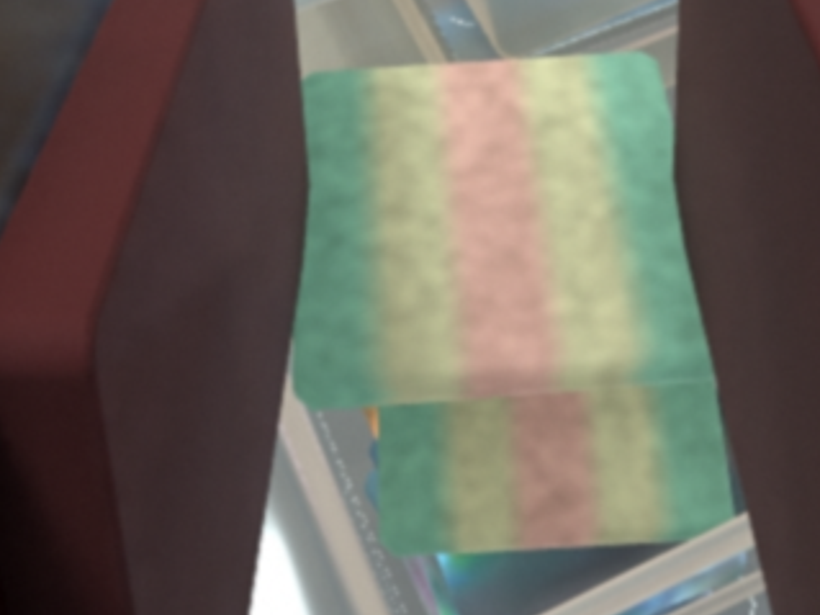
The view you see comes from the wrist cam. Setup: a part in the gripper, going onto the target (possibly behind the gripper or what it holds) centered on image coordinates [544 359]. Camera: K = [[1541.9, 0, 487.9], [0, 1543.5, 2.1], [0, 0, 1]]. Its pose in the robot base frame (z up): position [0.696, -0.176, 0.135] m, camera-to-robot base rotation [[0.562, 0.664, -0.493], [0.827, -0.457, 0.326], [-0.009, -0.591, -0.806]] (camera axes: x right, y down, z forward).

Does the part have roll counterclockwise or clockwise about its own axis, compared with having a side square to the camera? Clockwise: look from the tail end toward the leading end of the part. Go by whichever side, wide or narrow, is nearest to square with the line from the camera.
Counterclockwise

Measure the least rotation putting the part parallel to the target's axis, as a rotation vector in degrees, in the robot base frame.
[7, 11, 0]

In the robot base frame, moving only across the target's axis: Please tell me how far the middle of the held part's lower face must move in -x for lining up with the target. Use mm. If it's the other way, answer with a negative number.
-2

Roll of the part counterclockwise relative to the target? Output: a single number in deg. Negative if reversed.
+2

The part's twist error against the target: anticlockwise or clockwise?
The twist error is anticlockwise.

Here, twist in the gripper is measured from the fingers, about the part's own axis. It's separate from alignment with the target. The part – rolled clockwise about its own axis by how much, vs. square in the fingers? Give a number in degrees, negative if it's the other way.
-3

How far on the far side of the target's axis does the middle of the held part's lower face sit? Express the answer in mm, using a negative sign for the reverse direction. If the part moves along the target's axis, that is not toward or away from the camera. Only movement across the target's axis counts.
0

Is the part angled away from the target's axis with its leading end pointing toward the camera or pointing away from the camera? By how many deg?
Toward, 13°

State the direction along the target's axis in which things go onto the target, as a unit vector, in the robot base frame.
[0.00, 0.00, -1.00]

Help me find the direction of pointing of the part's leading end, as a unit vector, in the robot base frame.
[0.19, -0.13, -0.97]

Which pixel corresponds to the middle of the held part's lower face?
[493, 231]

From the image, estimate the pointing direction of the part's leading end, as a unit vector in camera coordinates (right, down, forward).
[0.01, 0.76, 0.65]

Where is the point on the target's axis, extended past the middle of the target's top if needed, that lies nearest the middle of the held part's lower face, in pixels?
[551, 236]
